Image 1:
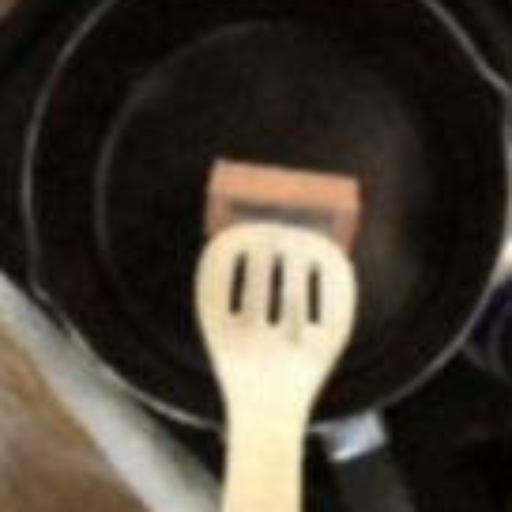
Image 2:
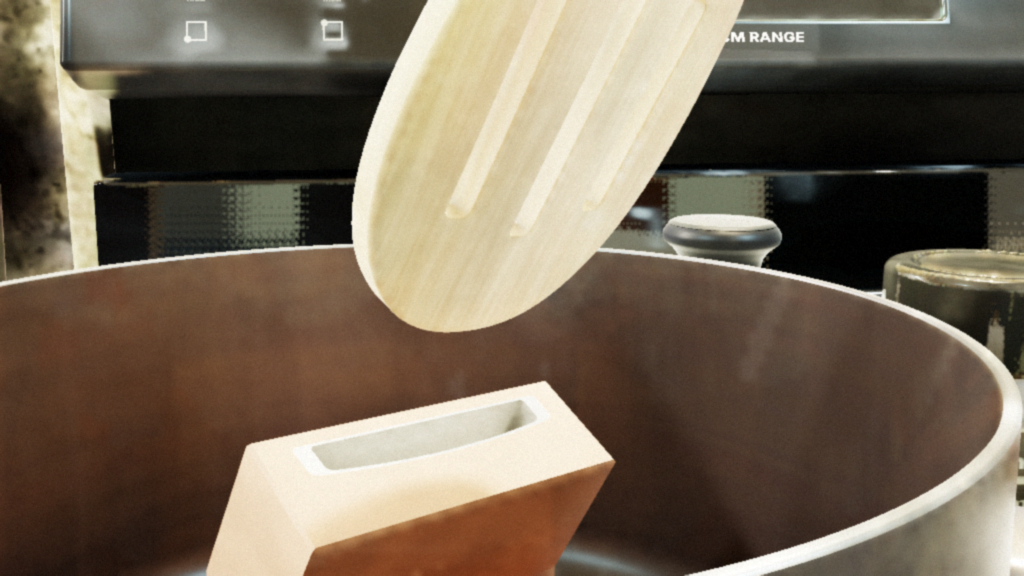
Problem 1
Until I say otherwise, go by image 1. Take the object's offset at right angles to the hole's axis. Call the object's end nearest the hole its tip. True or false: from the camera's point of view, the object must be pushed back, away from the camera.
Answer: True
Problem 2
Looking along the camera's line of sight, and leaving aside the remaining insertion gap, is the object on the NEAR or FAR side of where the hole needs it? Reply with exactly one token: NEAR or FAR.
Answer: NEAR
